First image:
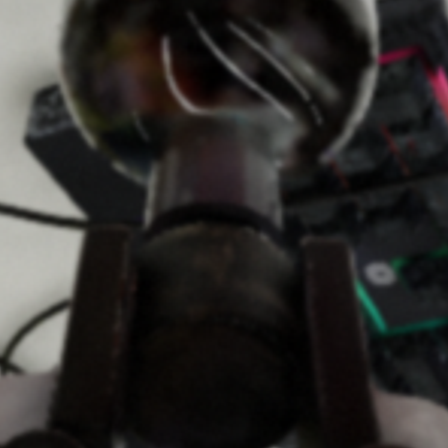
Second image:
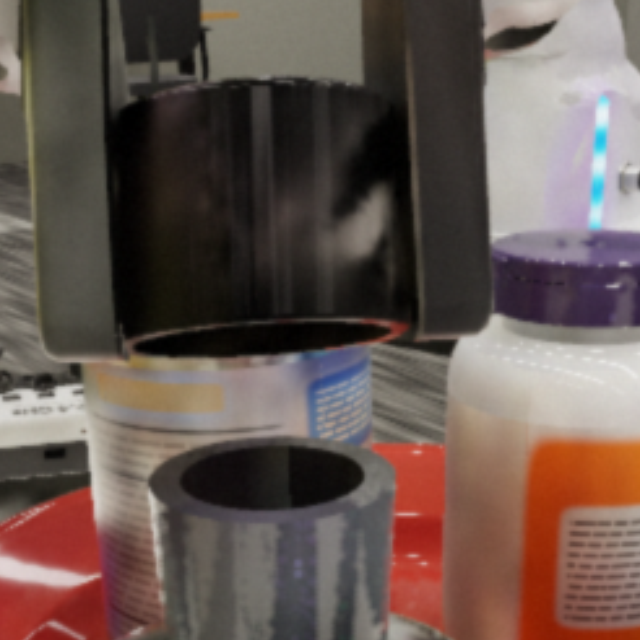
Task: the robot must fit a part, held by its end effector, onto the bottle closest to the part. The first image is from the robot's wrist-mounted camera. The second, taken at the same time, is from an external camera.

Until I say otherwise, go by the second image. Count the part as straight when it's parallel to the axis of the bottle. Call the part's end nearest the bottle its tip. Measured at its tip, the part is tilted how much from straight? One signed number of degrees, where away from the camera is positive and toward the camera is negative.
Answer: -21°
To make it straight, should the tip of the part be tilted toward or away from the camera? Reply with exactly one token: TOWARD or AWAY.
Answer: AWAY
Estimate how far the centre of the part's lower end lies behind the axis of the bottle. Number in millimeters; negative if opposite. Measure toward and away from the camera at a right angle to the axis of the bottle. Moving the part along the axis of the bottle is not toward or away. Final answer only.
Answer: 3
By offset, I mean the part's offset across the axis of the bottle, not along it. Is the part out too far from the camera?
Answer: Yes
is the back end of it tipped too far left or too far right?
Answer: left
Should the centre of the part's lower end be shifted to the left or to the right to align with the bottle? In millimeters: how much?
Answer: 0 mm
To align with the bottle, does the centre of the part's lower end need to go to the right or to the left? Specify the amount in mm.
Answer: 0 mm
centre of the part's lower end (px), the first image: [211, 296]
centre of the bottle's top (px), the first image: [213, 242]
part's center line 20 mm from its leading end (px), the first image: [210, 393]
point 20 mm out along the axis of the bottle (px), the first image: [209, 361]
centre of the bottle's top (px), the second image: [271, 475]
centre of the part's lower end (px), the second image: [261, 341]
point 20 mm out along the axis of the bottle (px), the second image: [263, 256]
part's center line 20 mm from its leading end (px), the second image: [247, 121]
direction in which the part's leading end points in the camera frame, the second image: [0.06, 1.00, -0.03]
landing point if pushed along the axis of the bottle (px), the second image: [266, 462]
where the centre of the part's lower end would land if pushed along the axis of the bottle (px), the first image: [212, 229]
